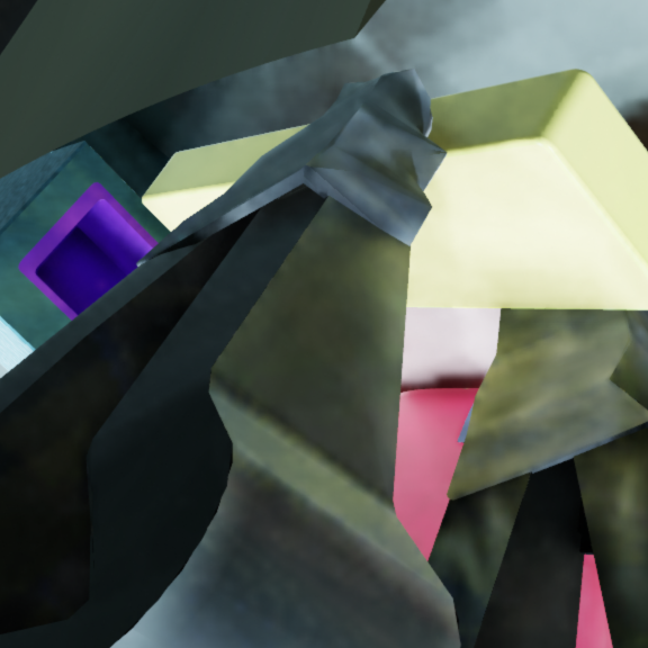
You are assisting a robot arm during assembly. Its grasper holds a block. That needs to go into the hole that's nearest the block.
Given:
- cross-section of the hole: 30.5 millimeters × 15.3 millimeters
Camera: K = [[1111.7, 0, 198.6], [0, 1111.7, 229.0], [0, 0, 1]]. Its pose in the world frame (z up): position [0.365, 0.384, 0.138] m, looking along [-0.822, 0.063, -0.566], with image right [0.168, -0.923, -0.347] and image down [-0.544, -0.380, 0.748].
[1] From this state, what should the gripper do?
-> Tilt the block's tail end 8.3° closer to the camera, pivoting on its leading end. Turn it 3.3° clockwise, as seen from its tail end. Move the block 11.2 mm down in the image and 10.5 mm closer to the camera. Then push it straight in.
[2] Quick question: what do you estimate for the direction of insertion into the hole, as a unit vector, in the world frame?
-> [-0.83, 0.42, -0.35]
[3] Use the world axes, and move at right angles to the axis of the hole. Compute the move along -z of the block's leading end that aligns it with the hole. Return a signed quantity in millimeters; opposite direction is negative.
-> -14.2
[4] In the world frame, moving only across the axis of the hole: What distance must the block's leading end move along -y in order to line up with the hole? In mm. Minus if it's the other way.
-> -4.4
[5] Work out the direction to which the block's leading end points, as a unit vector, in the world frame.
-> [-0.81, 0.53, -0.25]
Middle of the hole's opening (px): (138, 304)
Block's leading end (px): (209, 230)
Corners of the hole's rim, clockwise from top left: (102, 196), (236, 334), (174, 409), (33, 271)
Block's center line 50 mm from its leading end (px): (446, 208)
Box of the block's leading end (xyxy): [136, 151, 276, 306]
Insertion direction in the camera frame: [-0.41, 0.03, 0.91]
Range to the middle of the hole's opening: 16.8 cm
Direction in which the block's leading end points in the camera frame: [-0.54, 0.05, 0.84]
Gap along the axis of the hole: 2.5 mm
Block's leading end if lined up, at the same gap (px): (144, 304)
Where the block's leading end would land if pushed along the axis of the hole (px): (202, 230)
